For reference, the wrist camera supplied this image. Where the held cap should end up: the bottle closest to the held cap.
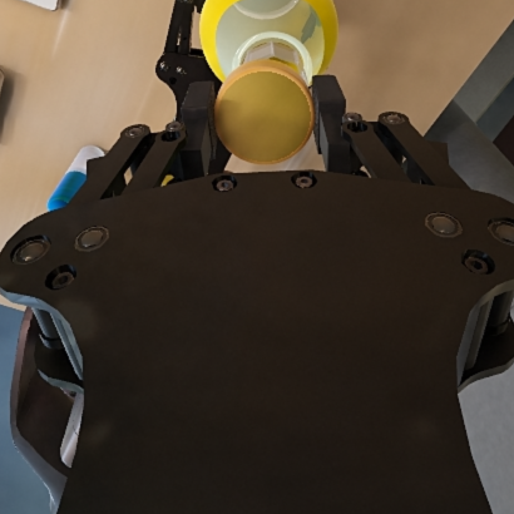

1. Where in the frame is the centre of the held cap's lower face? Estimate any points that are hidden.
(264, 106)

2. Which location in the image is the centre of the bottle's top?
(273, 85)

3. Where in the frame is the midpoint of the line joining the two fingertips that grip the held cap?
(264, 107)

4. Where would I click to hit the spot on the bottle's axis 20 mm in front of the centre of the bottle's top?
(276, 112)

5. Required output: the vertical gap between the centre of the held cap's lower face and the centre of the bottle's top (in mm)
16.8 mm

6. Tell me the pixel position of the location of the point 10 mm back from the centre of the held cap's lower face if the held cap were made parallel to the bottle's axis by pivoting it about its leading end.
(265, 121)

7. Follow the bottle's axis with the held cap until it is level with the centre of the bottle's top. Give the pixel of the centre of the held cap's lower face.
(263, 84)

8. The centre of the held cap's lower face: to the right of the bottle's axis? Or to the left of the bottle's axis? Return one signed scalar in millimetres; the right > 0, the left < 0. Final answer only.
-3.7

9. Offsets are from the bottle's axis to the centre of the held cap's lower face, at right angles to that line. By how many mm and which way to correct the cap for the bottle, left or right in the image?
3.7 mm right

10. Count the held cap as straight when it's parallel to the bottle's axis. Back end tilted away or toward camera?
toward

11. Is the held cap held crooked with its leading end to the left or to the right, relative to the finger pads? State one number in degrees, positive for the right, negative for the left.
0

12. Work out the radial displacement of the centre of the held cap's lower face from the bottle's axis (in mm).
3.8 mm
